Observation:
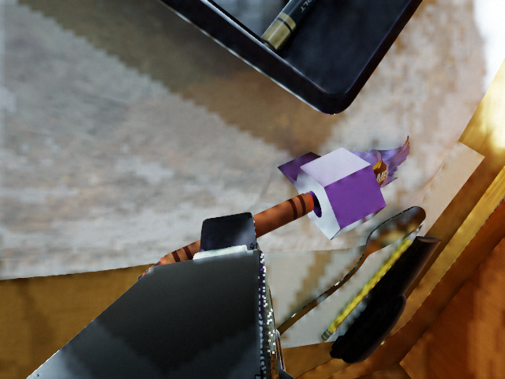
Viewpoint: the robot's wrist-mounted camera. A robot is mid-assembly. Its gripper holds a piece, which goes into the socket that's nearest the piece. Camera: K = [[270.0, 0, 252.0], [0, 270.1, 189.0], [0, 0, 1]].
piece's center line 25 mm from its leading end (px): (266, 221)
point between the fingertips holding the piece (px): (233, 237)
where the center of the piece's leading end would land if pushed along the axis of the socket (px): (320, 196)
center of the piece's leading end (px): (310, 201)
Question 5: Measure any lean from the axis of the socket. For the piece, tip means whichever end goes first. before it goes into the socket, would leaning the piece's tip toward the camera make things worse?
no
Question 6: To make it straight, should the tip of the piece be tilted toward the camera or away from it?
The tip should be tilted 7.1° toward the camera.
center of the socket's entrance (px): (315, 204)
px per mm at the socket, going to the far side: 0.6
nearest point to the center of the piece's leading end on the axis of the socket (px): (305, 209)
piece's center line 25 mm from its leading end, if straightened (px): (265, 223)
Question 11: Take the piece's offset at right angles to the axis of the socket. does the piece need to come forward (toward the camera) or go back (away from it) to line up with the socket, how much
back, 11.9 mm
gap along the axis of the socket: 5.8 mm
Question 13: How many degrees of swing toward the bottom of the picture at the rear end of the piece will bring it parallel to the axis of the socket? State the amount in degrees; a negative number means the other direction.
0.9
